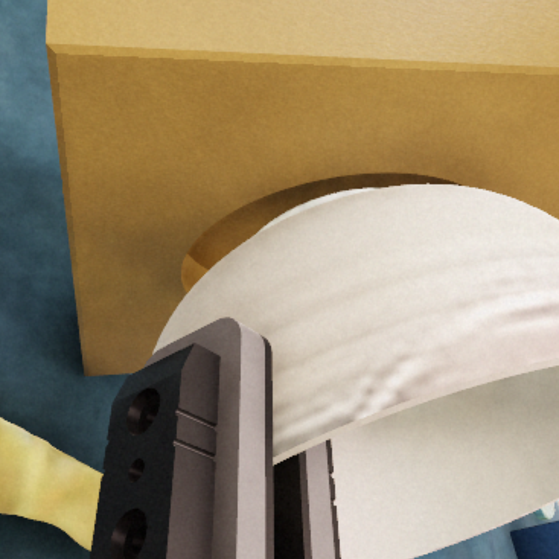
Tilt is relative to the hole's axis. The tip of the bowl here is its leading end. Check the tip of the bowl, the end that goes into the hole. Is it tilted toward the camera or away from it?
Away from it
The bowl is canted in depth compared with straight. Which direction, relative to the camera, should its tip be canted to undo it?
Toward the camera
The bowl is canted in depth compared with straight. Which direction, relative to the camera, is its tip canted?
Away from the camera
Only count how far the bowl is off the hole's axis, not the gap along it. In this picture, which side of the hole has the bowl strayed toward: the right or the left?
It has strayed toward the left.
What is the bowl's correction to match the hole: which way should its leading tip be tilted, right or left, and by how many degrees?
Right, 8 degrees
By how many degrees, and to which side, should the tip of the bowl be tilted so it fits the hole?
8° to the right
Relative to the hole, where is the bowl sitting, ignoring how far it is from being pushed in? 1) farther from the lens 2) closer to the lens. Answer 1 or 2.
2
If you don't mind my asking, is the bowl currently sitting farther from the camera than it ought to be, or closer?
closer
